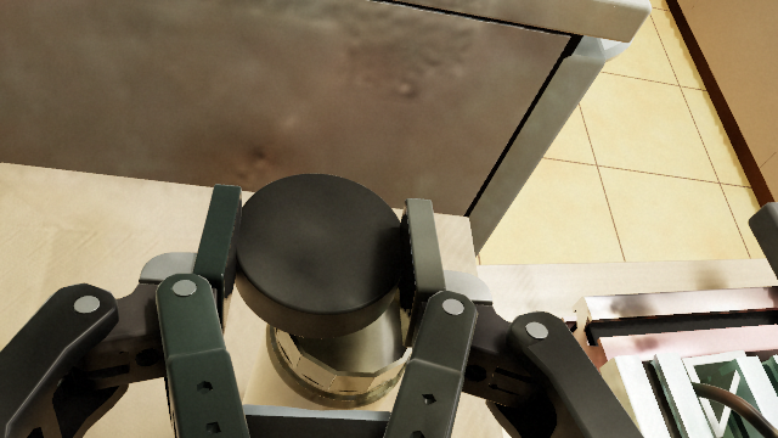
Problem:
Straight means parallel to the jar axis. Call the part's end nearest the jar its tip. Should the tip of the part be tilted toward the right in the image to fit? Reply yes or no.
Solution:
no
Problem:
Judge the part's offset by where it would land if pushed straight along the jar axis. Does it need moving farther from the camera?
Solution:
No.
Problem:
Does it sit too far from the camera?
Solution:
Yes.
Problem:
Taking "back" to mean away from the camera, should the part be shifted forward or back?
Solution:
forward
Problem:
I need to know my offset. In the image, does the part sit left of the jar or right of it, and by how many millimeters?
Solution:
Left of it, 14.4 mm
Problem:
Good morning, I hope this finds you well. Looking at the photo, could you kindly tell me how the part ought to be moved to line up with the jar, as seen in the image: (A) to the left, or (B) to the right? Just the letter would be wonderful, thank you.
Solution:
B
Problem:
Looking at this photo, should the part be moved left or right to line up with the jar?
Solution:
It should be moved right.
